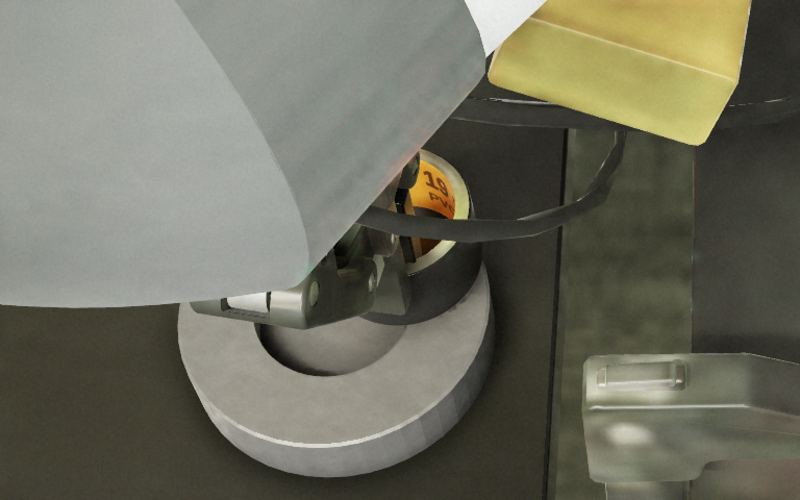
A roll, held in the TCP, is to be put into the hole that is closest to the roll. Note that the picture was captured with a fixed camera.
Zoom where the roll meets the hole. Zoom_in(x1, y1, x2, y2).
zoom_in(200, 20, 680, 500)
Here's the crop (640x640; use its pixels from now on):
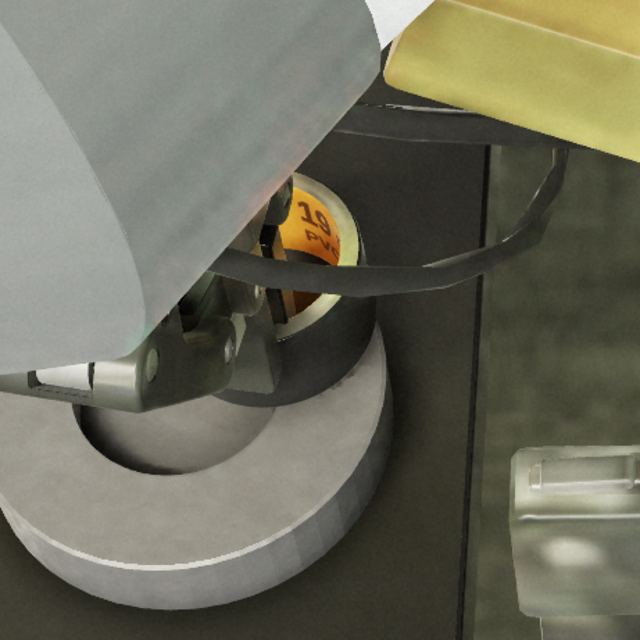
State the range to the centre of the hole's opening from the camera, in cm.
48.0 cm
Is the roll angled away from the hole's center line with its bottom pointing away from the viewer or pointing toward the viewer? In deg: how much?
Toward, 1 degree
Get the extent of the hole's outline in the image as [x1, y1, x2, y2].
[70, 290, 283, 474]
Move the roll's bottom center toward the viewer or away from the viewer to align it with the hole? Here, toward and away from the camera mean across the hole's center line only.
Toward
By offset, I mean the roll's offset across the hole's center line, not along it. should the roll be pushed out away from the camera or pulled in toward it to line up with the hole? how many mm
pulled in toward the camera, 7.8 mm
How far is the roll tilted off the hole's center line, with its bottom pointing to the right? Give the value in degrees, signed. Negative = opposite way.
1
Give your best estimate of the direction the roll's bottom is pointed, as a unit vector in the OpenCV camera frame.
[0.16, 0.56, 0.81]
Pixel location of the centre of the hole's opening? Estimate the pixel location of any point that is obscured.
(175,380)
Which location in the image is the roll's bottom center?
(271,318)
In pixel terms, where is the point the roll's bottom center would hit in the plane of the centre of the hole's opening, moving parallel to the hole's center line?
(272,322)
